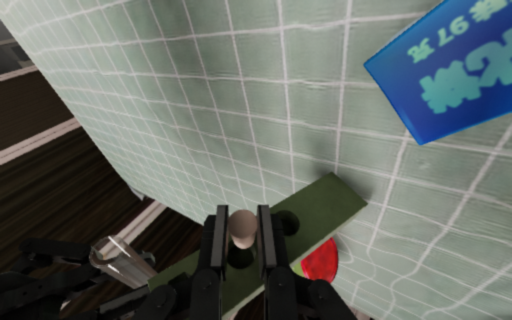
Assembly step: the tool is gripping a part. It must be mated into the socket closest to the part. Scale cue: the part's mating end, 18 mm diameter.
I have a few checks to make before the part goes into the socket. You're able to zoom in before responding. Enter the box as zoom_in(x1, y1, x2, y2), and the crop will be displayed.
zoom_in(200, 180, 300, 280)
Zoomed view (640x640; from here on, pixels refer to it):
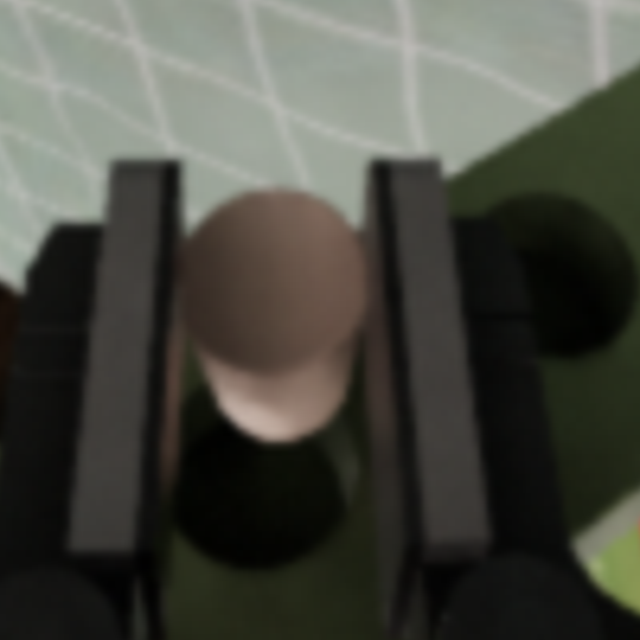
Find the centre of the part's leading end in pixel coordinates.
[281, 369]
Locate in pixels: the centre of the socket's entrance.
[257, 463]
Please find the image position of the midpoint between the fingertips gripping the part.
[276, 270]
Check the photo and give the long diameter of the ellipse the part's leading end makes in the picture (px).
142 px
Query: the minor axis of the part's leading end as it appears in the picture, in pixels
137 px
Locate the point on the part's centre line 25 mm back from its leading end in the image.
[272, 282]
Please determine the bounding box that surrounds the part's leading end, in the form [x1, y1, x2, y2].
[211, 302, 350, 441]
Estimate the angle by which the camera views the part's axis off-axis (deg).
19.4°
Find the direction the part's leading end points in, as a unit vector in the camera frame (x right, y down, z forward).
[-0.01, 0.63, 0.77]
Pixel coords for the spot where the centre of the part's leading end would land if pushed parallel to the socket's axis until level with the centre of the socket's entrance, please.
[279, 389]
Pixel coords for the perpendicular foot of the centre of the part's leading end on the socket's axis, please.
[259, 445]
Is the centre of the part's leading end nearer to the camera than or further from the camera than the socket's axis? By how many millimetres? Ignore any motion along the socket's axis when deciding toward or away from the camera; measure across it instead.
further, 8.6 mm
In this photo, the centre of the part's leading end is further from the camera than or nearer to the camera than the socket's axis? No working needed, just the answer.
further
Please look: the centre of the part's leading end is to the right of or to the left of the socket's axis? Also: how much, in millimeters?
right, 1.7 mm
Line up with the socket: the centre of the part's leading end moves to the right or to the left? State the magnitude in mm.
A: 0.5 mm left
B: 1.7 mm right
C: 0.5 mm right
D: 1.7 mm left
D
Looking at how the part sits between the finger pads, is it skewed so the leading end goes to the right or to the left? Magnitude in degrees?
right, 3.3°
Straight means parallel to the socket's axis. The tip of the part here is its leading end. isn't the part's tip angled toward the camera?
no
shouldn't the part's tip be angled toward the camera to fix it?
yes
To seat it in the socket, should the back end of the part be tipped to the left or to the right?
right
